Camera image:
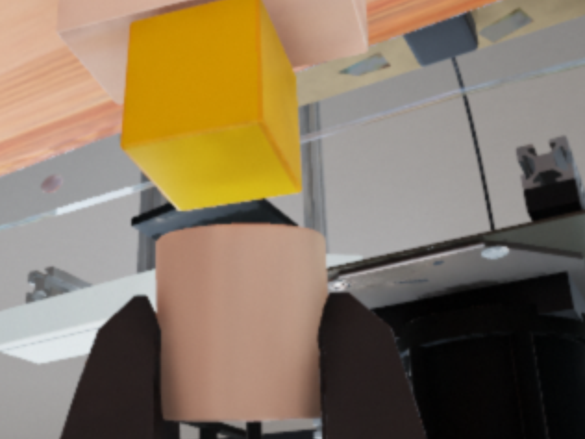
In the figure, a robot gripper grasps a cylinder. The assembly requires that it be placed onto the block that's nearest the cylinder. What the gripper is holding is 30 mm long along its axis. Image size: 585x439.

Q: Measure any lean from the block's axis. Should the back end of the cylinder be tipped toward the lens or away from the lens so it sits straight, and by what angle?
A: Toward the lens, 13°
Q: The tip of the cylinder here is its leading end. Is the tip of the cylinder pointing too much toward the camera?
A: Yes
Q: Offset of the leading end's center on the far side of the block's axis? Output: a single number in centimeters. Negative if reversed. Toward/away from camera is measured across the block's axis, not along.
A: -1.1
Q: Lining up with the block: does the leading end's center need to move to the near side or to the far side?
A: Far side
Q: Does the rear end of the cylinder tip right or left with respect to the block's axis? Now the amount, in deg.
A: Right, 1°
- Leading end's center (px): [240, 239]
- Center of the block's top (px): [215, 172]
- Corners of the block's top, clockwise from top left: [117, 148], [263, 120], [303, 193], [177, 213]
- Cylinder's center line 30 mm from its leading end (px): [244, 416]
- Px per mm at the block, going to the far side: 2.5
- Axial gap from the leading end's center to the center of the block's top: 2.0 cm
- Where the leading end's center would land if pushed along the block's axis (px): [238, 142]
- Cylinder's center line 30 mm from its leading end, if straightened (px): [242, 412]
